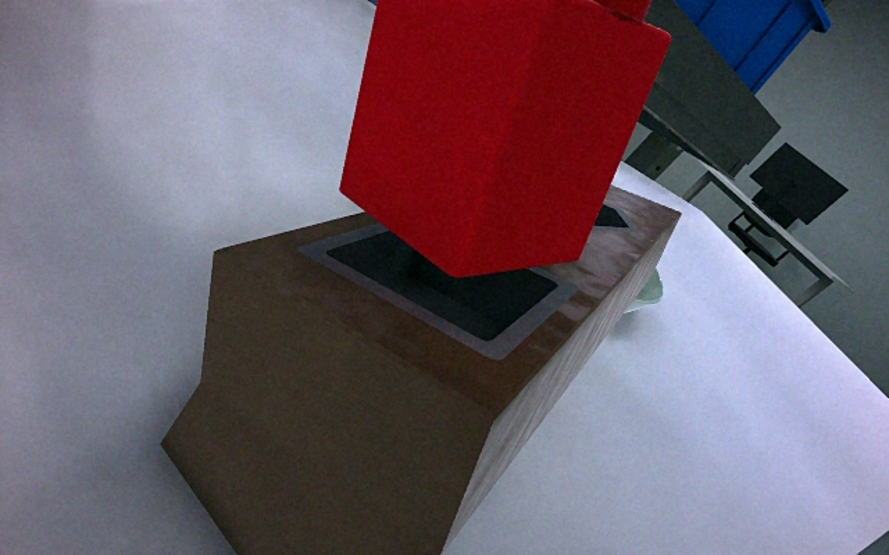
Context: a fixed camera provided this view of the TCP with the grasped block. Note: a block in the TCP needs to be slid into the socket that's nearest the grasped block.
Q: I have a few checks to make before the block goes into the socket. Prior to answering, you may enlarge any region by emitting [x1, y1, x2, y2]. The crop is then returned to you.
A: [210, 0, 730, 520]
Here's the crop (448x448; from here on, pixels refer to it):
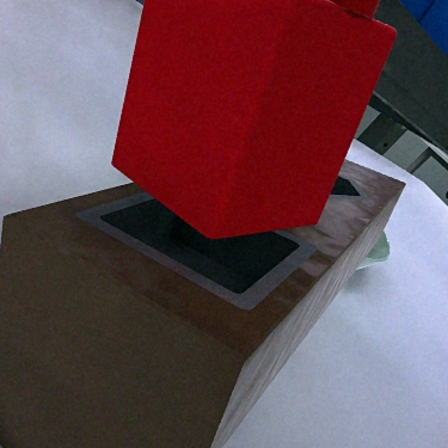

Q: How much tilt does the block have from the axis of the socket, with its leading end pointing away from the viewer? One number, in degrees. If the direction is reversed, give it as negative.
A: 0

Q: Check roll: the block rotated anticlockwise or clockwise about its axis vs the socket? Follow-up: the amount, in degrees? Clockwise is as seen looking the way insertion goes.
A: 18° clockwise

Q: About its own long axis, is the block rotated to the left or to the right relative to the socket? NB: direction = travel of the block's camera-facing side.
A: Left

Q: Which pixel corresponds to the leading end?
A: (215, 194)

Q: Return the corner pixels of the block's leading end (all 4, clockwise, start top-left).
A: (108, 163), (219, 163), (320, 224), (209, 241)

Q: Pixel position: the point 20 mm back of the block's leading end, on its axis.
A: (246, 93)

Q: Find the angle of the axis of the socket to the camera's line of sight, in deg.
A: 66

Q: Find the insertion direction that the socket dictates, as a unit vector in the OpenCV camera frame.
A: [-0.26, 0.87, 0.42]

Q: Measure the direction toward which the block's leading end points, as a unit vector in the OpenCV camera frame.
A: [-0.27, 0.87, 0.42]

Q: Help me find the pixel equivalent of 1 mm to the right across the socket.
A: 4.9

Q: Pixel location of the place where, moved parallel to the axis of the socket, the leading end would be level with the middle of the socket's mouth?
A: (204, 230)
